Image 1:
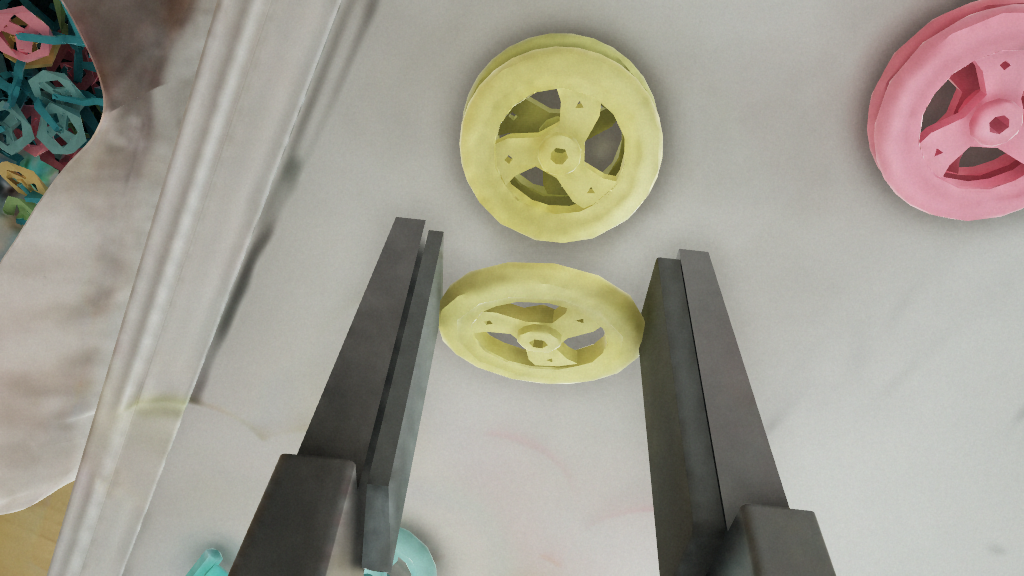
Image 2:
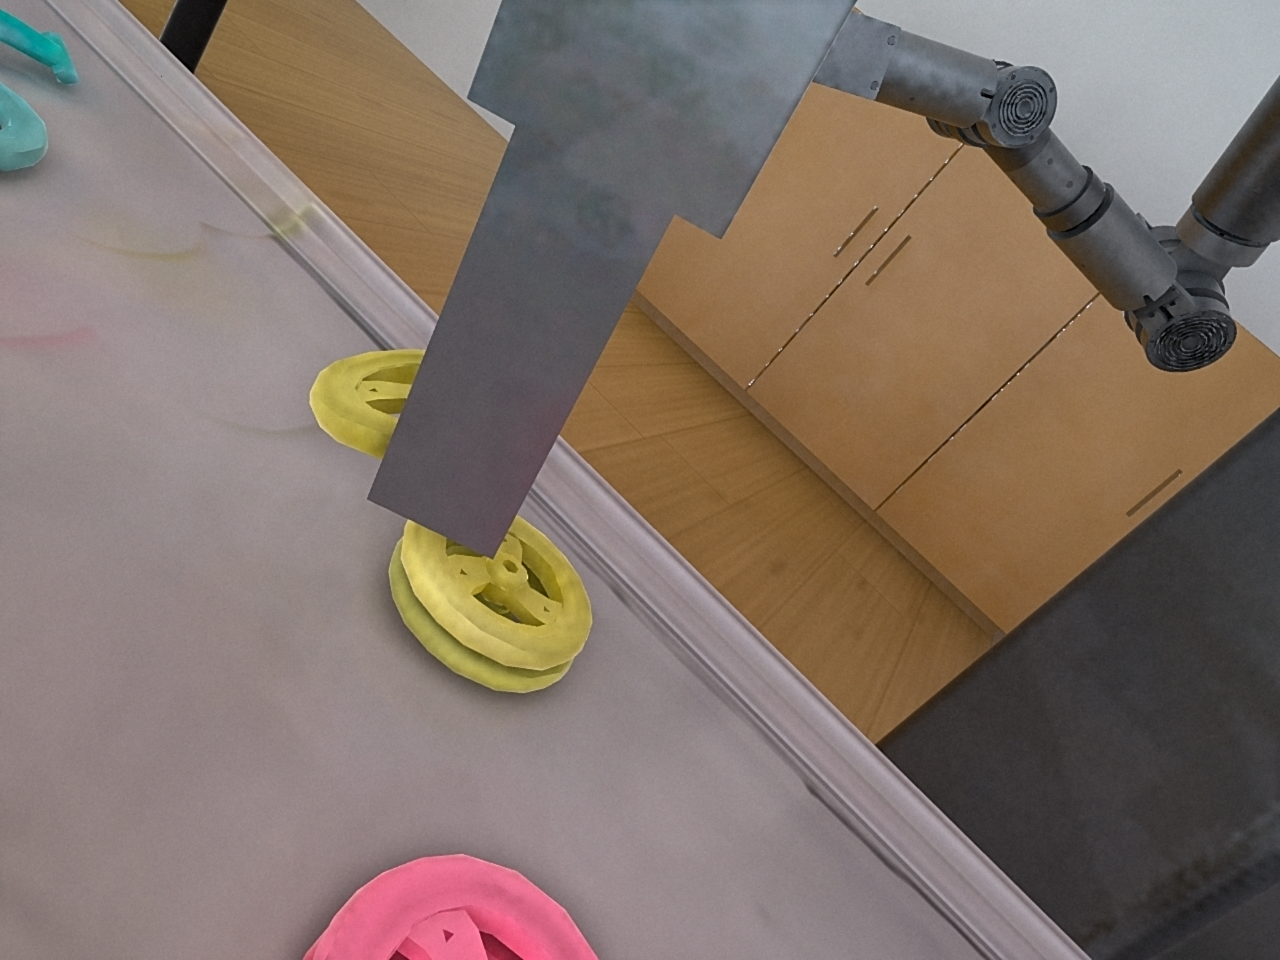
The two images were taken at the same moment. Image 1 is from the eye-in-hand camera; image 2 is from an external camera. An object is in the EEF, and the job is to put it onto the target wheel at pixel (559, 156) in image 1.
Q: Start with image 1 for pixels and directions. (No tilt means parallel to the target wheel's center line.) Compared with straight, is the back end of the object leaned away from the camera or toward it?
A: Away from the camera
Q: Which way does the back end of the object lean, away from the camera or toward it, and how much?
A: Away from the camera, 27.1 degrees.
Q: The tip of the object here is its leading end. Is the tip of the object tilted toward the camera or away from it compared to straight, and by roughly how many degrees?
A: Toward the camera, 27.1°
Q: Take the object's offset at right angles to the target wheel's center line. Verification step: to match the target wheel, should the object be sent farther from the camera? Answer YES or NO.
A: NO
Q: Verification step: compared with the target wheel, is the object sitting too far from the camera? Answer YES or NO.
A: YES
